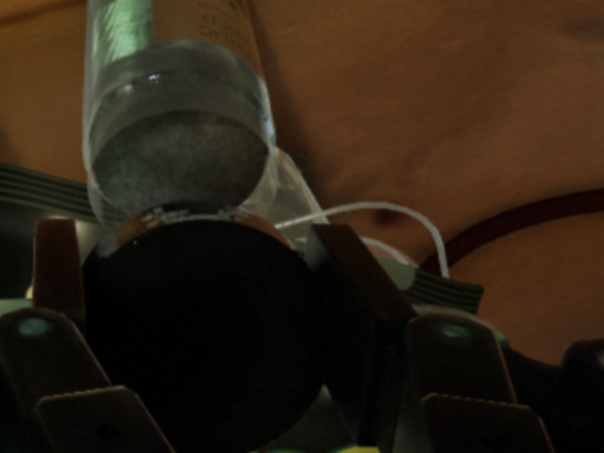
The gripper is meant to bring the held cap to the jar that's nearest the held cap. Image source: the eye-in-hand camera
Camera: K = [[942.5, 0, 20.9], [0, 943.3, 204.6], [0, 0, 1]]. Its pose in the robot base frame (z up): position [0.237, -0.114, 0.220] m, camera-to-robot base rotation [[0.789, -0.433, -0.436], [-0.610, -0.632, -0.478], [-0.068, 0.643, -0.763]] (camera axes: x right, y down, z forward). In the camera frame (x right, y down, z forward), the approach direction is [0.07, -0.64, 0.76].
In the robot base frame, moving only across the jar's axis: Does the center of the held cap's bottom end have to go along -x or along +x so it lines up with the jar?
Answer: +x
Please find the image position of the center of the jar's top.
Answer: (179, 163)
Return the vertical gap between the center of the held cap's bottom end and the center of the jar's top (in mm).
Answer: 44 mm
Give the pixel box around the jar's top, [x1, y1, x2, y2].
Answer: [94, 91, 266, 227]
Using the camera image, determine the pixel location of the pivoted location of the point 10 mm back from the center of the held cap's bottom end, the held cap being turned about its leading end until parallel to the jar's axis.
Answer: (195, 360)
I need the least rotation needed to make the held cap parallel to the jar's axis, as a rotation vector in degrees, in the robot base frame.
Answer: [19, -16, 0]
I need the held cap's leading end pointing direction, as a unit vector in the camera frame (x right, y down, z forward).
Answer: [0.05, -0.27, 0.96]
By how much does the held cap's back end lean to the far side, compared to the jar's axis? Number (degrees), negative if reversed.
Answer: -24
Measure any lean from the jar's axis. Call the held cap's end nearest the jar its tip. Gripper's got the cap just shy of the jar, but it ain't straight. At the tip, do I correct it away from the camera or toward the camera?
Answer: Toward
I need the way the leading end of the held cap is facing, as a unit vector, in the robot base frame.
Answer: [-0.27, -0.32, -0.91]
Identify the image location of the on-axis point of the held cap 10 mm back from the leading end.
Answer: (198, 340)
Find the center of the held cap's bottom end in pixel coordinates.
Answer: (191, 318)
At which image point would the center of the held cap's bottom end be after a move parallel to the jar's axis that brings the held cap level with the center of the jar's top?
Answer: (177, 169)
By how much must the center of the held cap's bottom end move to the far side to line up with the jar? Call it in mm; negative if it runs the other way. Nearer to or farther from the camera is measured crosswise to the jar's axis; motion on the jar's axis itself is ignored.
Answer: -2
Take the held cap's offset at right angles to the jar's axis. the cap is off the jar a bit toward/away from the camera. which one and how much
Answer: away, 2 mm
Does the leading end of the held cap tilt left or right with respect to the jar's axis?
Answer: left
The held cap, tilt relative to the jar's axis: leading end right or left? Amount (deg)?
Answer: left, 5°
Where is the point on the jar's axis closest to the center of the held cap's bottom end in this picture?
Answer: (193, 311)
